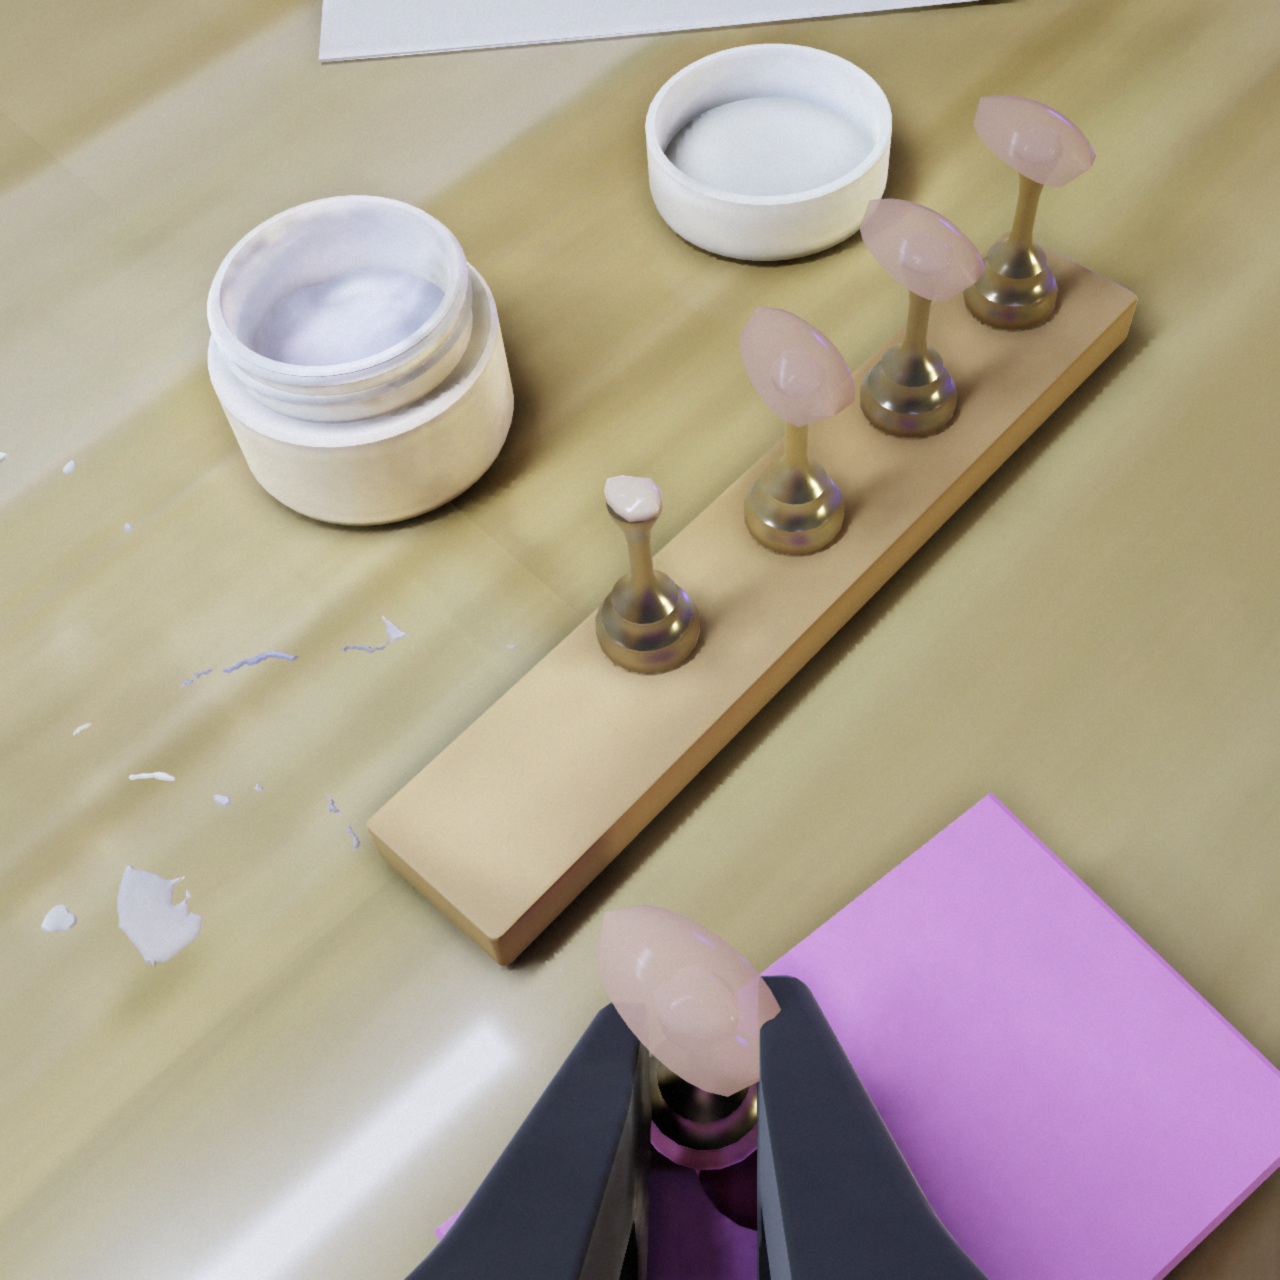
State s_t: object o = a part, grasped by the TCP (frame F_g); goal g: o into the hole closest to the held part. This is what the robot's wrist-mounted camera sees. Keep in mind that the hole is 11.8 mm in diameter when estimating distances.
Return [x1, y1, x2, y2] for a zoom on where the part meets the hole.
[480, 780, 980, 1280]
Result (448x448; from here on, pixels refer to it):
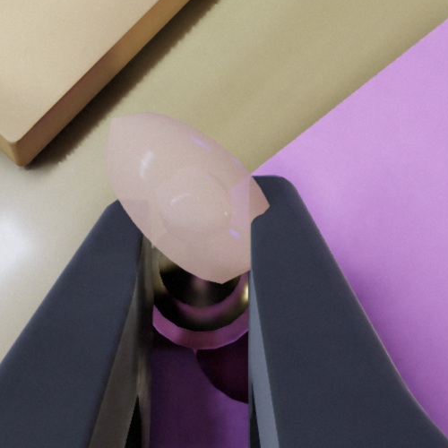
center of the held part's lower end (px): (202, 284)
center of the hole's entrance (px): (259, 333)
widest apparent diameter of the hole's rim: 142 px
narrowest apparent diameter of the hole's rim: 136 px
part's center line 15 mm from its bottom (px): (197, 234)
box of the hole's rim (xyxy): [191, 265, 328, 405]
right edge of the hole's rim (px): (329, 332)
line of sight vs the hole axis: 14°
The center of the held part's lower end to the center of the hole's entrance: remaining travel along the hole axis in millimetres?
Can't tell exactly from nearly end-on: probably 0 to 11 mm. A look from the side would help.
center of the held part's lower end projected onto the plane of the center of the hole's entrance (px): (202, 285)
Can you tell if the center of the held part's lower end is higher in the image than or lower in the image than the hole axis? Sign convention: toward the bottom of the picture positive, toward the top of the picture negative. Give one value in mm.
-4.2
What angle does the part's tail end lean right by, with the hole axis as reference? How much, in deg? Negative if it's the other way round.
0
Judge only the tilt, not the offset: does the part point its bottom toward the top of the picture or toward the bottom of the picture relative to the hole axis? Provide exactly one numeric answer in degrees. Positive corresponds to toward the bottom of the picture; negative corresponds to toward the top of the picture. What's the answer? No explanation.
-1
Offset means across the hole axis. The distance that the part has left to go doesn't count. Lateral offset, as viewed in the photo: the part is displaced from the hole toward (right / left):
Left
